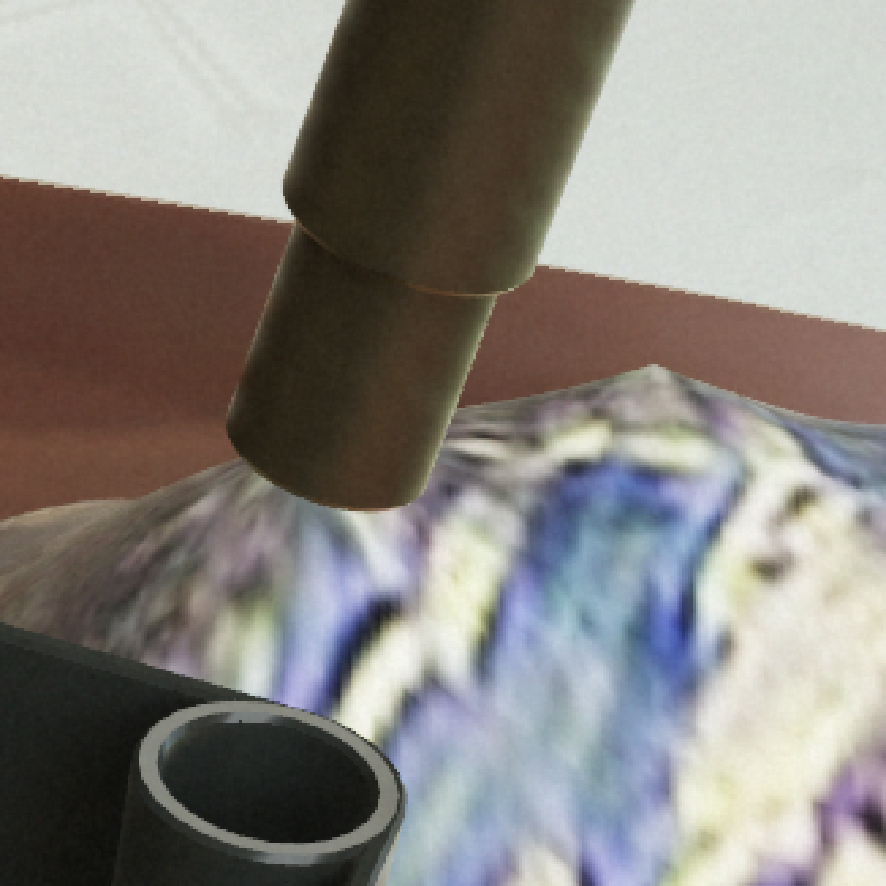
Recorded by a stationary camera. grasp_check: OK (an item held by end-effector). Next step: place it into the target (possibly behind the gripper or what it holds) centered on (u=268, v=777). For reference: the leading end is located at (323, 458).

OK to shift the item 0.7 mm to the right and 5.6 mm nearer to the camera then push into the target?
No. Tilt the item's top 7.3° to the left and 4.1° nearer to the camera, pivoting on its leading end. Then make that move, and slide it straight in.
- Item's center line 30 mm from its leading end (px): (472, 48)
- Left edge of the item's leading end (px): (222, 425)
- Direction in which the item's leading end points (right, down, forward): [-0.29, 0.81, 0.50]
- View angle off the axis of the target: 56.0°
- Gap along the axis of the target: 21.1 mm
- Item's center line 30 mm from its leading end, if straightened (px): (409, 46)
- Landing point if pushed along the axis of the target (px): (267, 728)
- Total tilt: 8.4°
